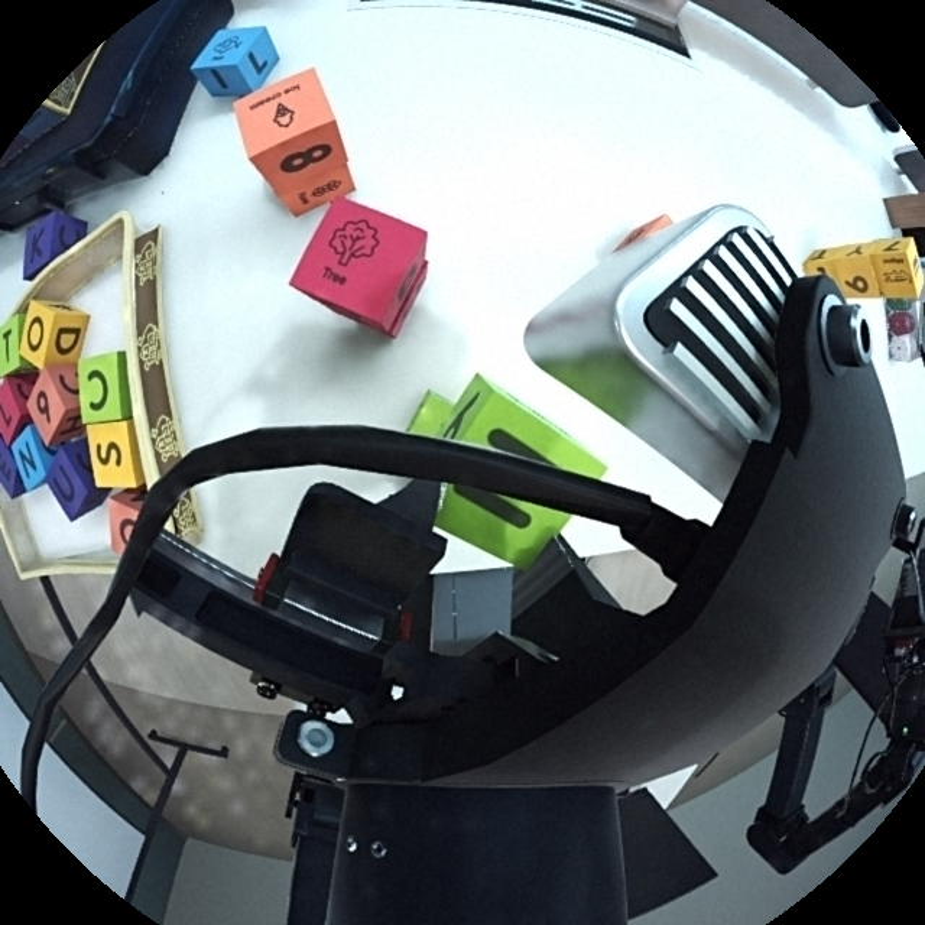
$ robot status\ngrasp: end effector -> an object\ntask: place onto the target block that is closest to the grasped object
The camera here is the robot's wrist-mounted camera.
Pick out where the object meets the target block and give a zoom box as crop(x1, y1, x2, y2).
crop(270, 260, 590, 580)
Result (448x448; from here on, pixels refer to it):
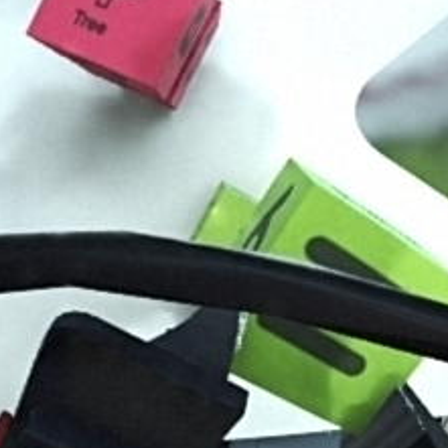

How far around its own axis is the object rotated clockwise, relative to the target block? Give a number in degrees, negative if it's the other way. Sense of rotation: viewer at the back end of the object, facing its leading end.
1

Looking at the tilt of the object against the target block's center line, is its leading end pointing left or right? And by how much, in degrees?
3 deg right

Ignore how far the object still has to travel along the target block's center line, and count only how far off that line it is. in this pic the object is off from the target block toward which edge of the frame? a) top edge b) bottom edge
a

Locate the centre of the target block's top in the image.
x=248, y=264

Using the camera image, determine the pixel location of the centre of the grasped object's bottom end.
x=311, y=261

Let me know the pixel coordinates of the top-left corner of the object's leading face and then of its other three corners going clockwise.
x=289, y=155, x=413, y=238, x=329, y=354, x=206, y=285

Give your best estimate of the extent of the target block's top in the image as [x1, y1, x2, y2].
[170, 186, 326, 338]

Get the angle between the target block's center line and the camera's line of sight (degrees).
14

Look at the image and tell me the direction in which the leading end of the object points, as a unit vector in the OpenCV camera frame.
[-0.08, -0.35, 0.94]

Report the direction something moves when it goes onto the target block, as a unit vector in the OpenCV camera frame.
[-0.12, -0.25, 0.96]

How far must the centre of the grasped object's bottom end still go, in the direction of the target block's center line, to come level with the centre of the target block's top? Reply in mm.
Unclear when looking along the axis: probably 54 to 78 mm. A look from the side would settle it.

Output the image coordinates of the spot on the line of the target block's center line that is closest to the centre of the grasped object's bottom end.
x=263, y=304

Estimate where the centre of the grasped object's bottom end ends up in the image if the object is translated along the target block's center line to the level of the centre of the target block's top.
x=284, y=232
